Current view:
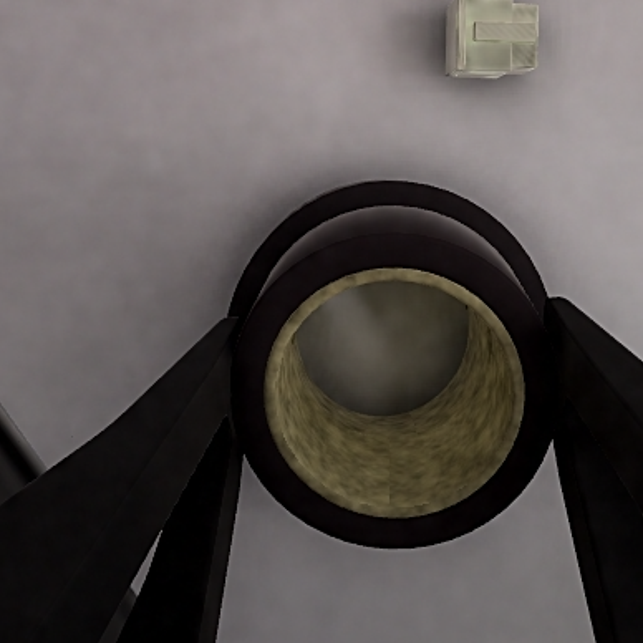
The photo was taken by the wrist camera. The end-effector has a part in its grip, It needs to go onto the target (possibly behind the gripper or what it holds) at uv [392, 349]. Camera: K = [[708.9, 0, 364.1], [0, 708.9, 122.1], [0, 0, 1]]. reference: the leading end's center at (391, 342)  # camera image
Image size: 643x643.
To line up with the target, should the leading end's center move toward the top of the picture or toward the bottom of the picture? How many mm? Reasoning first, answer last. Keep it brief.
Leading end at (391, 342), target at (392, 349)
Gap along the axis ≈ 7.8 mm
Pushed straight on, it lands at (387, 332)
Its miss has a component of 17.8 px toward the top of the picture
Scale that way ≈ 5.6 px/mm
Offset = 17.8 / 5.6 = 3.2 mm
Answer: 3.2 mm down

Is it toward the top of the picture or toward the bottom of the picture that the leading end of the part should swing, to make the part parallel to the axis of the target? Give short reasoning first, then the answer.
Leading end at (391, 342)
10 mm back along its center line: (392, 368)
If it were straight, that would be at (398, 357)
The difference has a component of 11.0 px toward the bottom of the picture
At about 6.5 px/mm, that's 11.0 / 6.5 = 1.7 mm
Its back end leans asin(1.7 / 10) = 10° that way, so its leading end points toward the top of the picture
Answer: down

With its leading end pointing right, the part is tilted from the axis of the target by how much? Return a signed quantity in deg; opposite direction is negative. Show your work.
Leading end at (391, 342)
10 mm back along its center line: (392, 368)
If it were straight, that would be at (398, 357)
The difference has a component of 5.7 px left
At about 6.33 px/mm, that's 5.7 / 6.33 = 0.9 mm
Its back end leans asin(0.9 / 10) = 5° that way, so its leading end points right
Answer: 5

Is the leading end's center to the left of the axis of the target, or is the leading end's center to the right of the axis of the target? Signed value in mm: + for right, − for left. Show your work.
Leading end at (391, 342), target at (392, 349)
Gap along the axis ≈ 7.8 mm
Pushed straight on, it lands at (387, 332)
Its miss has a component of 5.1 px left
Scale that way ≈ 5.47 px/mm
Offset = 5.1 / 5.47 = 0.9 mm
Answer: -0.9
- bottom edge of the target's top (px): (393, 525)
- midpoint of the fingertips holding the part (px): (391, 338)
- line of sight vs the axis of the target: 15°
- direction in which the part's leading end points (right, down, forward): [0.03, -0.10, 0.99]
